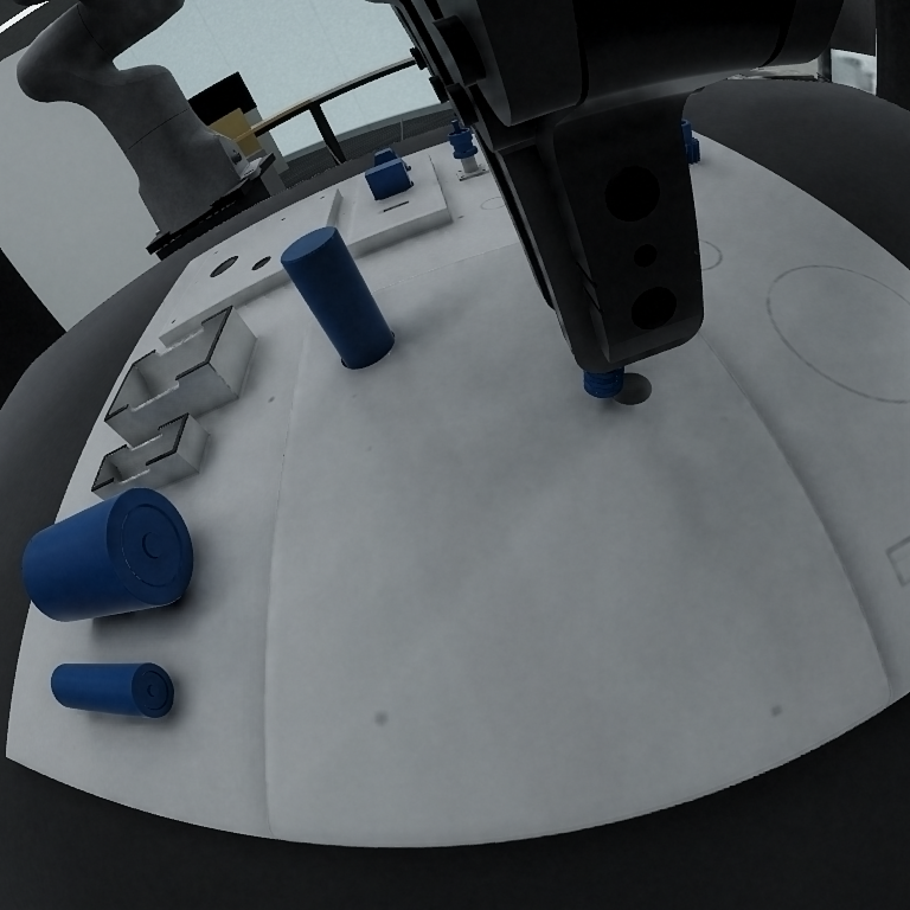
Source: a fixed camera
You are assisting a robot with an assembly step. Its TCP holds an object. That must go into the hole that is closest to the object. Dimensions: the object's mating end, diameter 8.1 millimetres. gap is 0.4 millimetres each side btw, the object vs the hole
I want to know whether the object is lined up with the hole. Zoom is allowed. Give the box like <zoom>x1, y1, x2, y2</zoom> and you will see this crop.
<zoom>530, 280, 720, 470</zoom>
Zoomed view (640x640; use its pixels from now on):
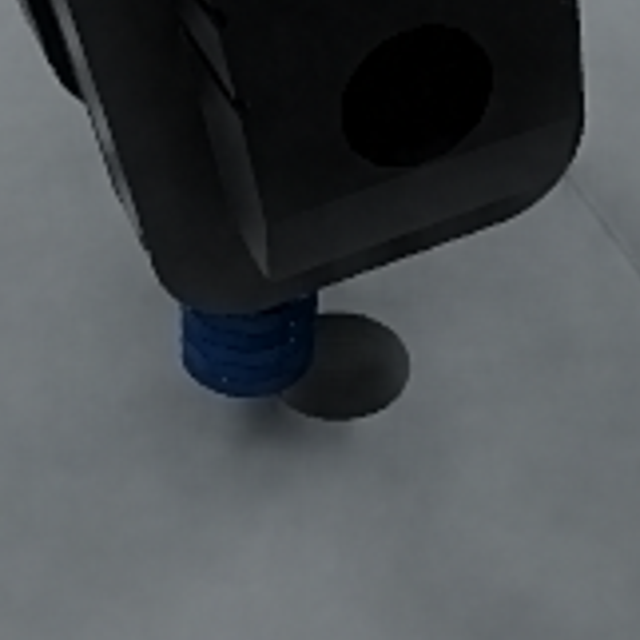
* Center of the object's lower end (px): (247,351)
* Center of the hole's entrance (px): (337,363)
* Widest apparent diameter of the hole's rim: 142 px
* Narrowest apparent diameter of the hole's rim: 105 px
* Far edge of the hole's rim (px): (333,311)
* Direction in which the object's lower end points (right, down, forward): [0.22, 0.59, 0.77]
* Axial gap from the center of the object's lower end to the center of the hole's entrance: 3.4 mm
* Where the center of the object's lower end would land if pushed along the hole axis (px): (251,389)

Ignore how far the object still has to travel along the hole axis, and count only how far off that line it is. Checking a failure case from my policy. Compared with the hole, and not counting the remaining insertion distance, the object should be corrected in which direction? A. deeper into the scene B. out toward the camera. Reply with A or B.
A

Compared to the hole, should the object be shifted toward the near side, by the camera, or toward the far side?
Toward the far side, 1.9 mm.

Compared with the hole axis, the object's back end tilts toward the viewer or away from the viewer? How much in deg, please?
Away, 1.5°
